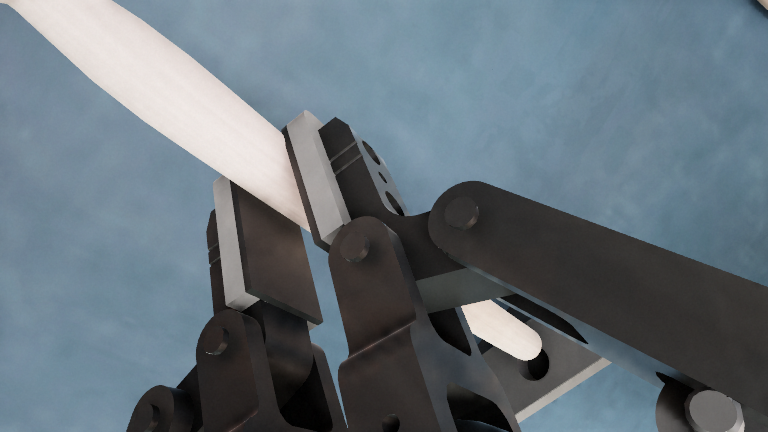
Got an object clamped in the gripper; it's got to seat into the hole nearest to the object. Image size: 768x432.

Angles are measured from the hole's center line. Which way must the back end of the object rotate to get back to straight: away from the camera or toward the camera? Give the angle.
Away from the camera, 5°

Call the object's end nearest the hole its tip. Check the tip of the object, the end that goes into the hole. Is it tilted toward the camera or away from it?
Away from it

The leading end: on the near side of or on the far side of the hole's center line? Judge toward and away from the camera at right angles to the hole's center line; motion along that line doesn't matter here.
Far side

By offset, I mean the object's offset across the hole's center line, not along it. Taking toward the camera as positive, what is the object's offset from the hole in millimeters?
-2.1 mm

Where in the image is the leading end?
[527, 345]

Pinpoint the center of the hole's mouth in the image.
[532, 362]

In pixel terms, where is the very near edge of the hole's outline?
[549, 365]

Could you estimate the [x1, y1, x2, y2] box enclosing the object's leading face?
[513, 330, 542, 360]

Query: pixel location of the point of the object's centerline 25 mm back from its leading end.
[507, 331]

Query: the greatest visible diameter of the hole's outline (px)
36 px

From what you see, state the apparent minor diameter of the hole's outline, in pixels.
32 px

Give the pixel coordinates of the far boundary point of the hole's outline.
[516, 359]

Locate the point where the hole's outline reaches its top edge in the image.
[534, 345]

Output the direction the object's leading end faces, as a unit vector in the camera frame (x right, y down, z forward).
[0.54, 0.42, 0.73]

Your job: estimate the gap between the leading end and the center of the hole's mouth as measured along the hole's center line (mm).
2.5 mm

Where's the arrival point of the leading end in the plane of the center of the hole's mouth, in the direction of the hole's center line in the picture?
[530, 345]

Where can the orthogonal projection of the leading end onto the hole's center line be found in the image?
[530, 362]
